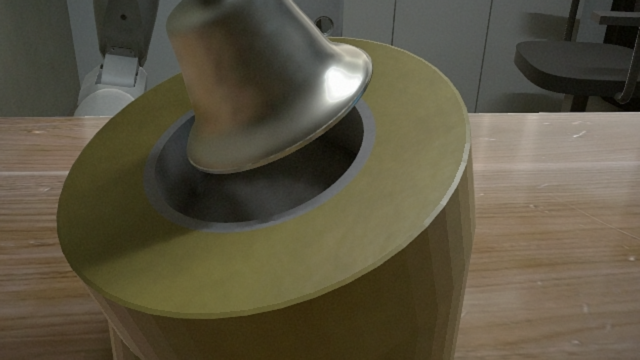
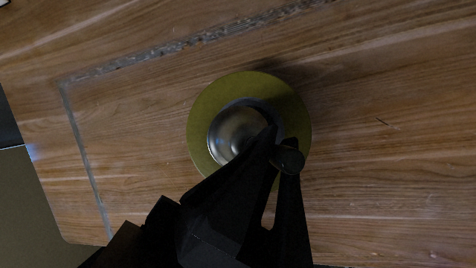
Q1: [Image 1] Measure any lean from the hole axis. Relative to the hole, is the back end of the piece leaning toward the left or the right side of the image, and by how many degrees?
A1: Toward the left side, 11 degrees
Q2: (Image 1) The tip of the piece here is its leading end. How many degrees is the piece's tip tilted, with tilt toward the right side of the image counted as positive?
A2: 11°
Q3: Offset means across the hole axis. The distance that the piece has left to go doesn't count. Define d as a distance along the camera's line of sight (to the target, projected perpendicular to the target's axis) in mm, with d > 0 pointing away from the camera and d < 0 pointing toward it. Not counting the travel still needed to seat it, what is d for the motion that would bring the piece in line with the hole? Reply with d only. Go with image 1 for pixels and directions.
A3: -4.7
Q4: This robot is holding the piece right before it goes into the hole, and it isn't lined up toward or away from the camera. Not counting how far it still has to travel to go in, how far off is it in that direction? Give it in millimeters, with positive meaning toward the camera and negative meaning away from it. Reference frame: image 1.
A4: -4.7 mm
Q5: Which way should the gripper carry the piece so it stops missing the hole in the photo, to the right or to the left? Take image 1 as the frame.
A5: It should carry it to the left.
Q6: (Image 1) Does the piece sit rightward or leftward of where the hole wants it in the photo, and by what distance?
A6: Rightward, 12.0 mm
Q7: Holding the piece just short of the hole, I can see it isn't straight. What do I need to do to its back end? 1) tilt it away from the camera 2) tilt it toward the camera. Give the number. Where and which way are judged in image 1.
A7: 2
